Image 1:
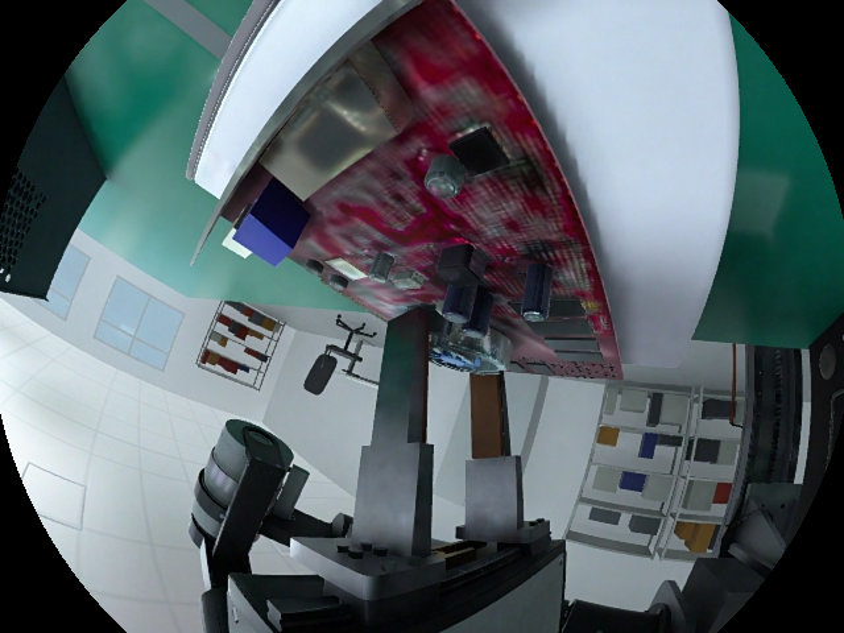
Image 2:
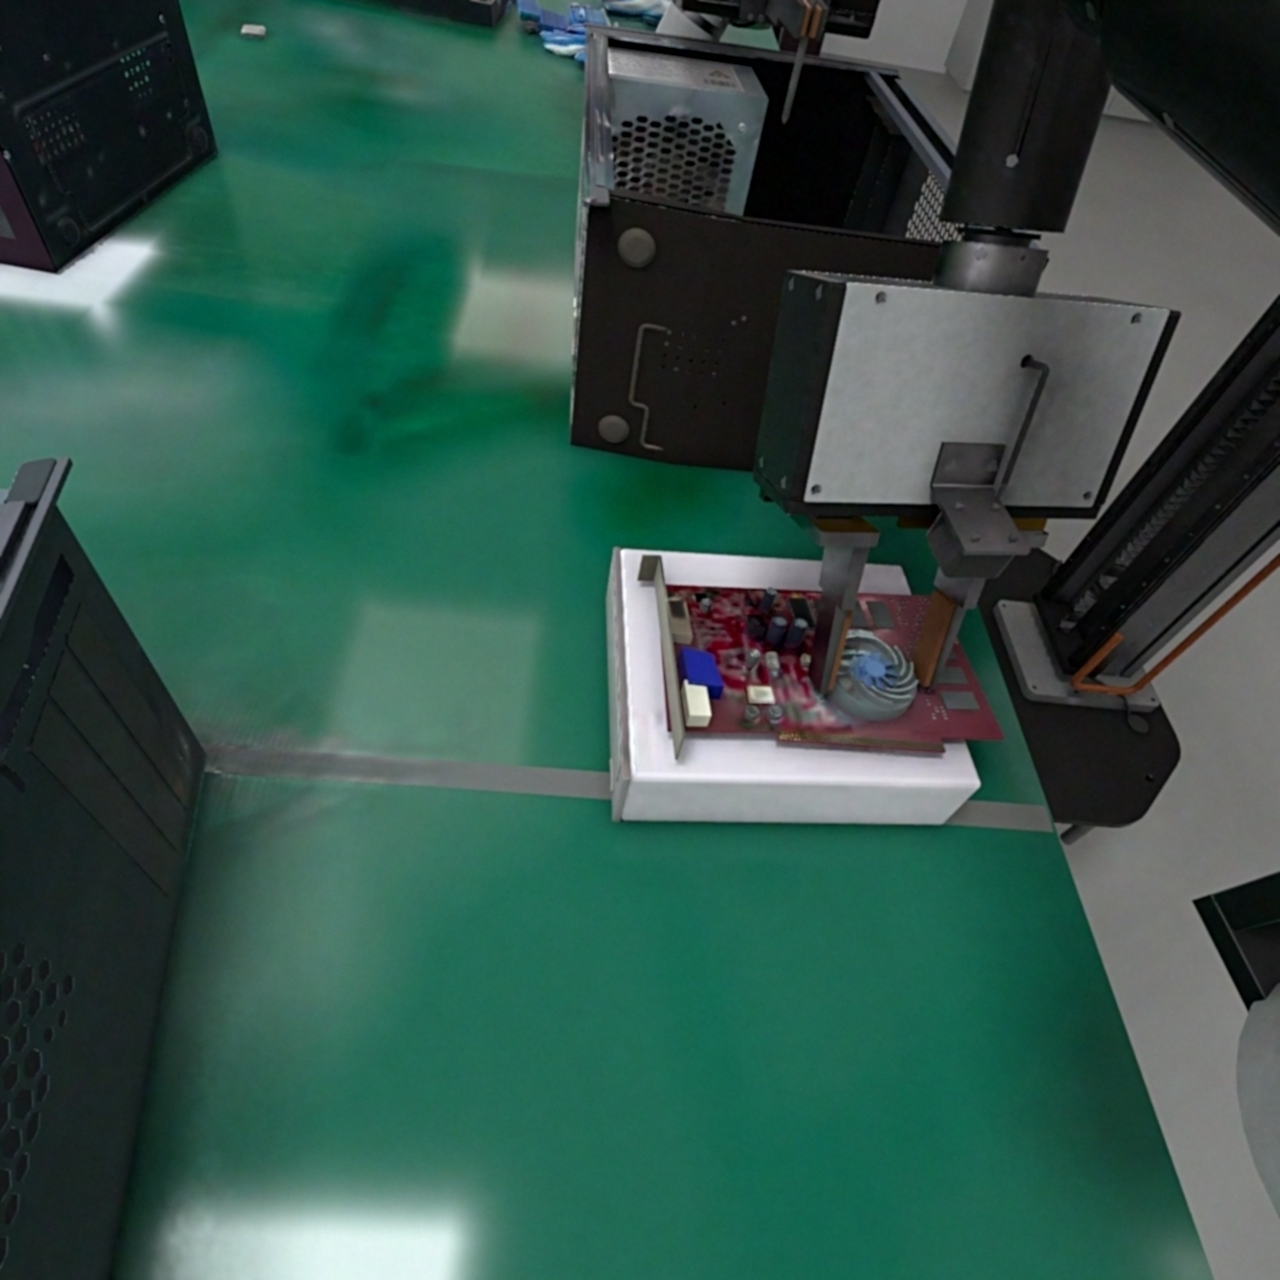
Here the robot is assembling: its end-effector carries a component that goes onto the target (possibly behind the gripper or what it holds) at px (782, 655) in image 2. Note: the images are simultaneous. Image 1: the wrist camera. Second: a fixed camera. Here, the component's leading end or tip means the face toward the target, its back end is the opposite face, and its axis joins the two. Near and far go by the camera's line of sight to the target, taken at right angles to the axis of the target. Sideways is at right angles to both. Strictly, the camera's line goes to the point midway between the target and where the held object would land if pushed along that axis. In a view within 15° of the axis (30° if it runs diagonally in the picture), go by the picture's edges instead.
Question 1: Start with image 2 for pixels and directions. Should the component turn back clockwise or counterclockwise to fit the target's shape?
clockwise

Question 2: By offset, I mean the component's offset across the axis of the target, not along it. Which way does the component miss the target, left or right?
right

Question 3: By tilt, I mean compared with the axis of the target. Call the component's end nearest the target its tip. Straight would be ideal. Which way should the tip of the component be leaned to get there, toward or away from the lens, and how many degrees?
Away from the lens, 2.5°
